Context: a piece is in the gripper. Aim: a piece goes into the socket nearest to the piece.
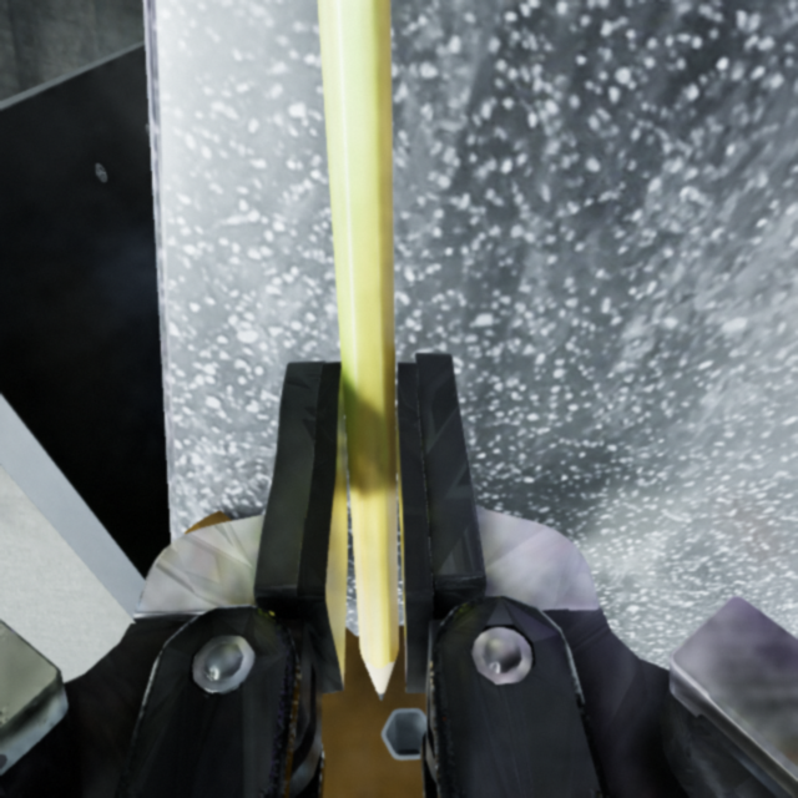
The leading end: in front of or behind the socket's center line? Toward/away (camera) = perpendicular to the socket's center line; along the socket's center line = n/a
Behind

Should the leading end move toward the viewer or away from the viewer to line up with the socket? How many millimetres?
4 mm toward

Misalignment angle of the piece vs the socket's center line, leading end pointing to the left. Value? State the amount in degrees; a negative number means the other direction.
1

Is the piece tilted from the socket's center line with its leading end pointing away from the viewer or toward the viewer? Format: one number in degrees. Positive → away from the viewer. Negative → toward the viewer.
-6

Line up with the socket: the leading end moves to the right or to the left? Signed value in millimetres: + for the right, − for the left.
5

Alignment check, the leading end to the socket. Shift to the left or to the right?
Right

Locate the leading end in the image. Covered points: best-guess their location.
(381, 699)

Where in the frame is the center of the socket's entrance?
(407, 733)

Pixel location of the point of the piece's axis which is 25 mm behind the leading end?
(378, 618)

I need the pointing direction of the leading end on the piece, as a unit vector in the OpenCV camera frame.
[0.01, 0.85, 0.52]

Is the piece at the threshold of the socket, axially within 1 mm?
No

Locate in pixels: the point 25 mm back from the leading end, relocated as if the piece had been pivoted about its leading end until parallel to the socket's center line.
(376, 631)

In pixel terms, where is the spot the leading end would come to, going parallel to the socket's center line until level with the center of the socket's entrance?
(382, 712)
